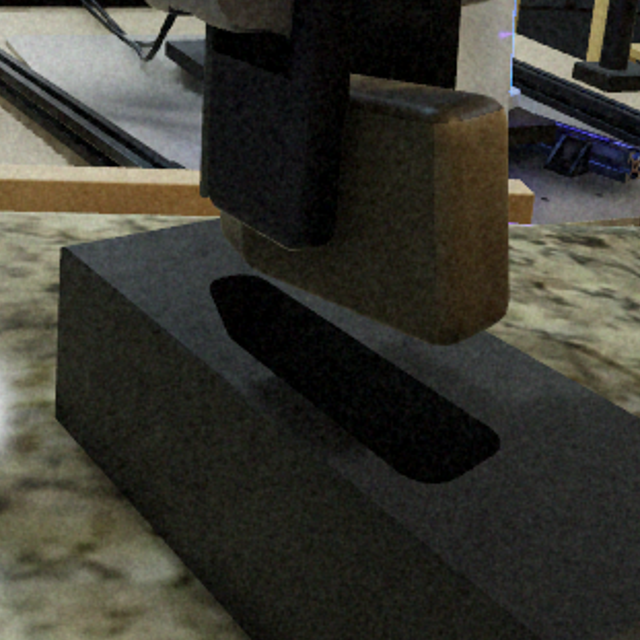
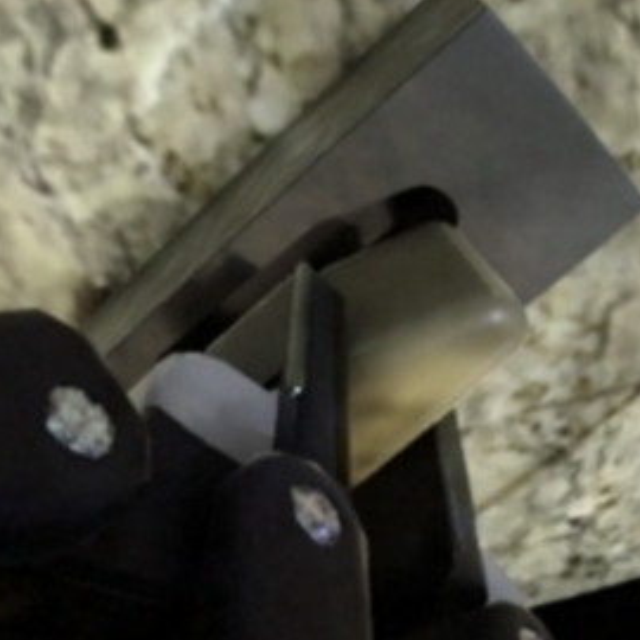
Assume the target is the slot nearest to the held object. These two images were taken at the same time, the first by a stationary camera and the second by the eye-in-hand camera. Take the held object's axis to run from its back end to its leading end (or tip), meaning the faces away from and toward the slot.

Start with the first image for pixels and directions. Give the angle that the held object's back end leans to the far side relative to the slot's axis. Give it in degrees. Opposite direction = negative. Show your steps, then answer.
Leading end at (333, 283)
10 mm back along its center line: (331, 209)
If it were straight, that would be at (340, 212)
The difference has a component of 2.6 px to the far side
At about 2.69 px/mm, that's 2.6 / 2.69 = 1.0 mm
Its back end leans asin(1.0 / 10) = 6° that way, so its leading end points to the near side
Answer: 6

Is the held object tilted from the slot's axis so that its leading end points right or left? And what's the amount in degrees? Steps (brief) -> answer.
Leading end at (333, 283)
10 mm back along its center line: (331, 209)
If it were straight, that would be at (340, 212)
The difference has a component of 8.9 px left
At about 7.69 px/mm, that's 8.9 / 7.69 = 1.2 mm
Its back end leans asin(1.2 / 10) = 7° that way, so its leading end points right
Answer: Right, 7°
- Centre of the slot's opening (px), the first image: (321, 360)
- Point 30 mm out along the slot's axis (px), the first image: (341, 146)
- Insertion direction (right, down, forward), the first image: [-0.07, 0.97, 0.22]
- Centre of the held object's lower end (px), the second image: (299, 343)
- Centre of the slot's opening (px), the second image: (296, 300)
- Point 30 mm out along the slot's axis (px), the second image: (291, 429)
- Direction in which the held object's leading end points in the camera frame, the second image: [-0.09, -0.33, 0.94]
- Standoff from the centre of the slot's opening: 10.9 mm
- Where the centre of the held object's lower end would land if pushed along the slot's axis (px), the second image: (300, 303)
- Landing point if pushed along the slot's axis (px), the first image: (326, 359)
